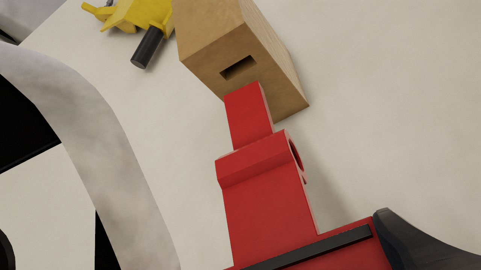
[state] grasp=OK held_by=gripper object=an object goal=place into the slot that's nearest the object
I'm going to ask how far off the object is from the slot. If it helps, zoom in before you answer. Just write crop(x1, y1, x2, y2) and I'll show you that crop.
crop(140, 0, 360, 220)
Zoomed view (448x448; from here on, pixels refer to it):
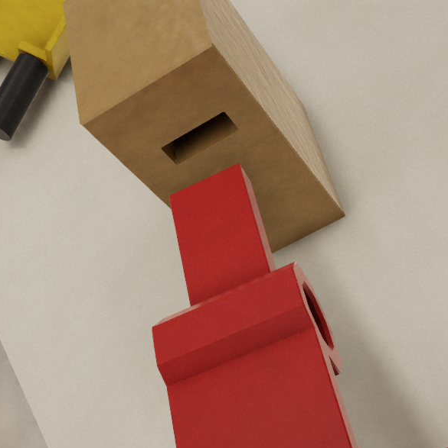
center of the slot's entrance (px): [199, 138]
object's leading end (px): [209, 188]
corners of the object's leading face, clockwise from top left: [168, 195], [238, 162], [250, 181], [181, 213]
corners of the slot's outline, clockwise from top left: [160, 148], [224, 111], [239, 129], [176, 165]
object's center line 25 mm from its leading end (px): [229, 267]
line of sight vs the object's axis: 44 degrees
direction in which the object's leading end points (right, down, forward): [-0.16, -0.74, 0.65]
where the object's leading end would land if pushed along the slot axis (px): [191, 119]

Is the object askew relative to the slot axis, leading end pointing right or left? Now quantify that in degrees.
1 degree right

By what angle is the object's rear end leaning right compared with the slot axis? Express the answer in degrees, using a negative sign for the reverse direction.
-1

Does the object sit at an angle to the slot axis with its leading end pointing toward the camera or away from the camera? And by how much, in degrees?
4 degrees away

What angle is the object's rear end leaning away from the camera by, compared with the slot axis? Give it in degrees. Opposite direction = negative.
-4

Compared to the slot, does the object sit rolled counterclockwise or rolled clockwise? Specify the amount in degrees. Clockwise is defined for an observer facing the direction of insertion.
6 degrees clockwise

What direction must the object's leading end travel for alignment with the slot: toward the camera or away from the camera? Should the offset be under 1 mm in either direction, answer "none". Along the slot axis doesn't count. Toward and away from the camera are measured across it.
away
